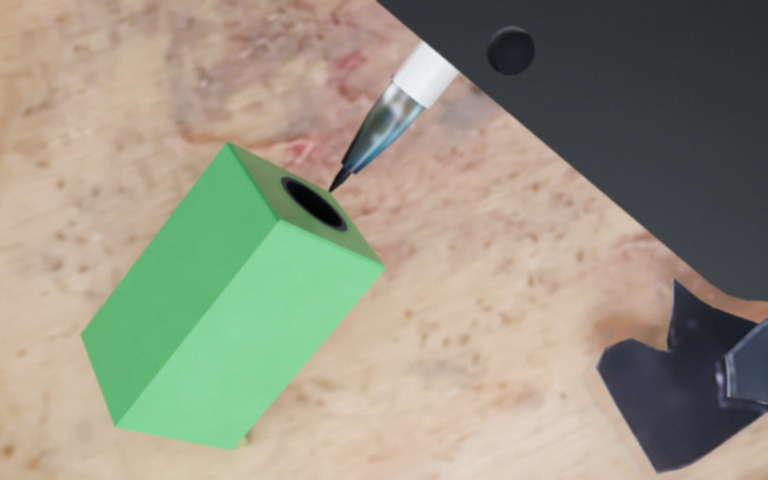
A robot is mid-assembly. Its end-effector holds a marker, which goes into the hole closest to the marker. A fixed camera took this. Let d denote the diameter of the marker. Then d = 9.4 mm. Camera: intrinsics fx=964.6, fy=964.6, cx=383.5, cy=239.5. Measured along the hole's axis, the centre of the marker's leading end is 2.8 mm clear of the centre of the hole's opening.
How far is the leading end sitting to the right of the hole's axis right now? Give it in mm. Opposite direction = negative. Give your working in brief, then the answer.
Leading end at (328, 192), hole at (314, 204)
Gap along the axis ≈ 2.8 mm
Pushed straight in, it lands at (320, 203)
Its miss has a component of 4.0 px to the right
Scale that way ≈ 5.15 px/mm
Offset = 4.0 / 5.15 = 0.8 mm
Answer: 0.8

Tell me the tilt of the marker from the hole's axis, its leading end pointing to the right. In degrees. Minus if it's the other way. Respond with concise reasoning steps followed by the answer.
Leading end at (328, 192)
30 mm back along its center line: (426, 72)
If it were straight, that would be at (425, 71)
The difference has a component of 0.7 px to the right
At about 5.32 px/mm, that's 0.7 / 5.32 = 0.1 mm
Its tail end leans asin(0.1 / 30) = 0° that way
Answer: 0

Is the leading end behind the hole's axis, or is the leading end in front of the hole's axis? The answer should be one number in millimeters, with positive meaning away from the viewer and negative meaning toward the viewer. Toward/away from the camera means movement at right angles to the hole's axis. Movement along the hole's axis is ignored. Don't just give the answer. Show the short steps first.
Leading end at (328, 192), hole at (314, 204)
Gap along the axis ≈ 2.8 mm
Pushed straight in, it lands at (320, 203)
Its miss has a component of 4.4 px away from the viewer
Scale that way ≈ 1.31 px/mm
Offset = 4.4 / 1.31 = 3.4 mm
Answer: 3.4

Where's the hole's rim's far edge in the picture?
(319, 197)

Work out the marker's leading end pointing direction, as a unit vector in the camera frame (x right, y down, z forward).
[-0.63, 0.74, 0.23]

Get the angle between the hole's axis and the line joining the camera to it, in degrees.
75
